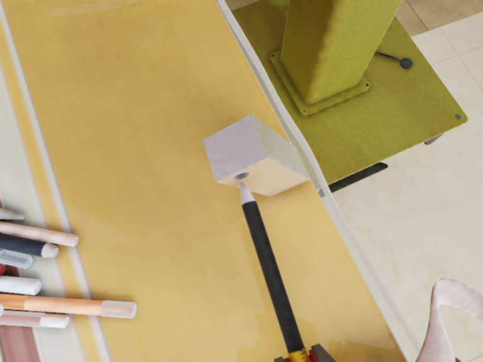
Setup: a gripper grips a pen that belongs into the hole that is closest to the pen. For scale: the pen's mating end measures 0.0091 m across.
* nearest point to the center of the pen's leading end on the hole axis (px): (241, 177)
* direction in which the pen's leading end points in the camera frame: [-0.30, -0.92, 0.25]
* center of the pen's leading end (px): (241, 181)
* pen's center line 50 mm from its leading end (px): (269, 265)
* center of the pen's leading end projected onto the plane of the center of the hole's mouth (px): (241, 180)
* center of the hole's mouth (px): (241, 176)

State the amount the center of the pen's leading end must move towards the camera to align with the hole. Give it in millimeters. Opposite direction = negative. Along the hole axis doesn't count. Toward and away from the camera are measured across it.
+8.3
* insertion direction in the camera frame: [-0.32, -0.90, 0.29]

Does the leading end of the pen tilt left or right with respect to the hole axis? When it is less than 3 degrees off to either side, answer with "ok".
ok

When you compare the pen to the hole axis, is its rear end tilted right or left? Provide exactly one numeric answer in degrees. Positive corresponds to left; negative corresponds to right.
+1
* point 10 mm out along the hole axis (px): (247, 192)

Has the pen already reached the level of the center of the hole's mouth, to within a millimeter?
yes
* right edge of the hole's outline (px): (249, 173)
